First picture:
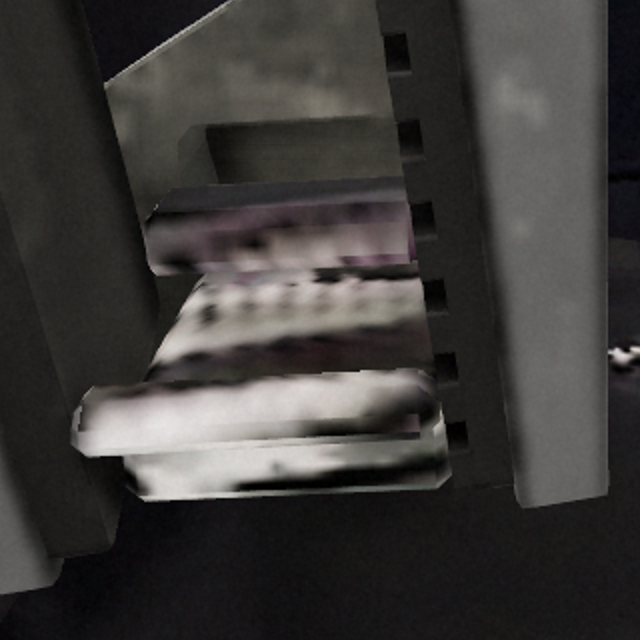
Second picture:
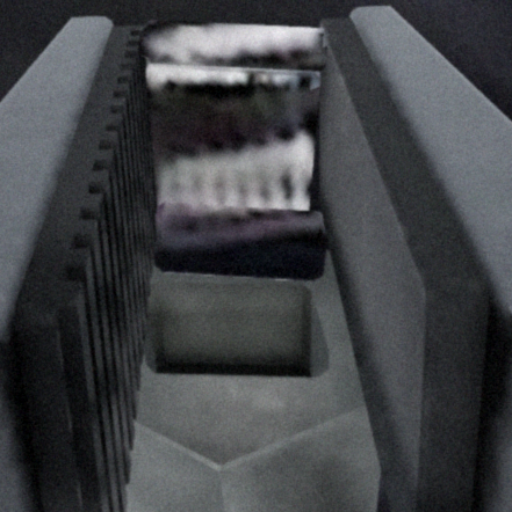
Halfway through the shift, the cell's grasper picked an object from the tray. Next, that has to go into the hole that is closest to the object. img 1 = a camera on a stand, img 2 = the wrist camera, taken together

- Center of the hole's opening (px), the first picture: (326, 211)
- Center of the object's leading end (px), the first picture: (309, 256)
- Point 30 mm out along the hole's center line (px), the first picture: (304, 351)
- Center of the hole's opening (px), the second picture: (233, 327)
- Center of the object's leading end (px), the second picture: (234, 252)
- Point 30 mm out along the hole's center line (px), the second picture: (221, 119)
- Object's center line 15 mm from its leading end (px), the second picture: (238, 138)
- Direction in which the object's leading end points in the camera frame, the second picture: [-0.04, 0.69, 0.72]
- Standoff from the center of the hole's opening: 12.3 mm
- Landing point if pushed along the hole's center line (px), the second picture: (238, 328)
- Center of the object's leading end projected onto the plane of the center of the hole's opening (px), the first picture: (318, 211)
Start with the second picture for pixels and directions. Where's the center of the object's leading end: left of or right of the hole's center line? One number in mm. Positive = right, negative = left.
0.6
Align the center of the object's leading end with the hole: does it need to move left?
Yes
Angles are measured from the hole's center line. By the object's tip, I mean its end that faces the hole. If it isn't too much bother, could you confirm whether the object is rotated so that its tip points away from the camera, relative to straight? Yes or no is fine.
No
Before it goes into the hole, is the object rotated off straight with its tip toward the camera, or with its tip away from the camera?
It's rotated with its tip toward the camera.
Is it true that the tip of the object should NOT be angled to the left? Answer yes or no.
yes
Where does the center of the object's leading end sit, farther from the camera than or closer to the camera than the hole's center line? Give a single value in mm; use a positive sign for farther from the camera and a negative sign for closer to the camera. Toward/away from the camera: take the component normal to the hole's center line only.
-0.1
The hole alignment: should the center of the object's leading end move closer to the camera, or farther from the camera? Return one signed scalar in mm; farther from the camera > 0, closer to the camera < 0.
0.1
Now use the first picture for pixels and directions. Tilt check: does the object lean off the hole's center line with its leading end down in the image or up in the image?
Up
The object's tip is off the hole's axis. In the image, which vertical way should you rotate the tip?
Down
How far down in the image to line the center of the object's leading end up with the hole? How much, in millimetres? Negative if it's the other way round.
0.0
